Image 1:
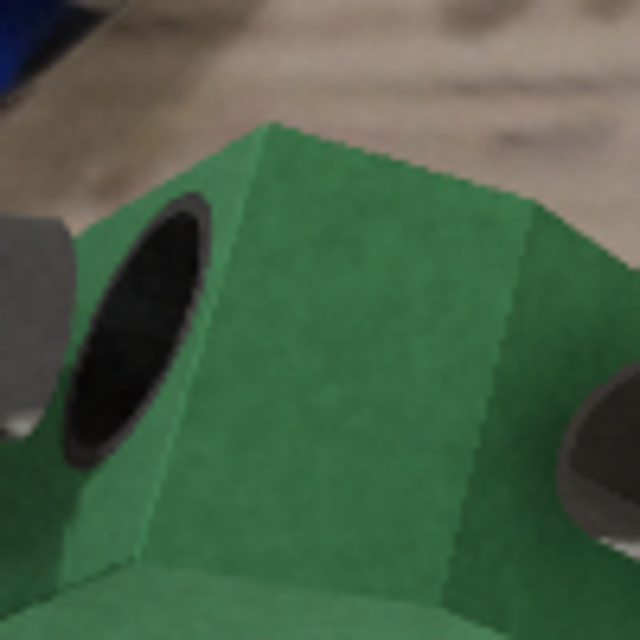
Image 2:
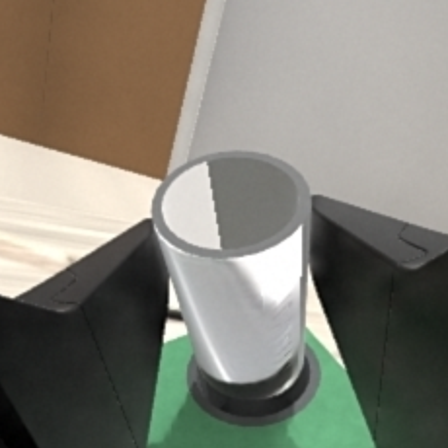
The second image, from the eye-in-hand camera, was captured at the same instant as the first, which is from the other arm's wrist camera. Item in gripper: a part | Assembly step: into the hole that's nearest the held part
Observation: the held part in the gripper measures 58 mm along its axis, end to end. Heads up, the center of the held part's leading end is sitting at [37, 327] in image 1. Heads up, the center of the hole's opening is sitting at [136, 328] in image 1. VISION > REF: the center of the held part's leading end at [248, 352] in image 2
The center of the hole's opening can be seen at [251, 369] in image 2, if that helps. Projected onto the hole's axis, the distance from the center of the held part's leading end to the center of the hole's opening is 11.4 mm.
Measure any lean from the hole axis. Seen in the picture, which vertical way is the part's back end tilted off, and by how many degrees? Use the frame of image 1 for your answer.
Down, 11°

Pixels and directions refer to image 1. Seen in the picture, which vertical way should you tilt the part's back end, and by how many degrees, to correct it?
Up, 11°

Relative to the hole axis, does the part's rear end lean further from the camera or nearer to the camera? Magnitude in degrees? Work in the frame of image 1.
0 degrees
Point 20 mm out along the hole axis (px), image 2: [245, 324]
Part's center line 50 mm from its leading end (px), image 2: [232, 227]
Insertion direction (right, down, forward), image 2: [0.14, 0.73, 0.67]
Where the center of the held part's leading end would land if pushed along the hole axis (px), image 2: [252, 376]
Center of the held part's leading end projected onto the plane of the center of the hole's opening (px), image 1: [127, 346]
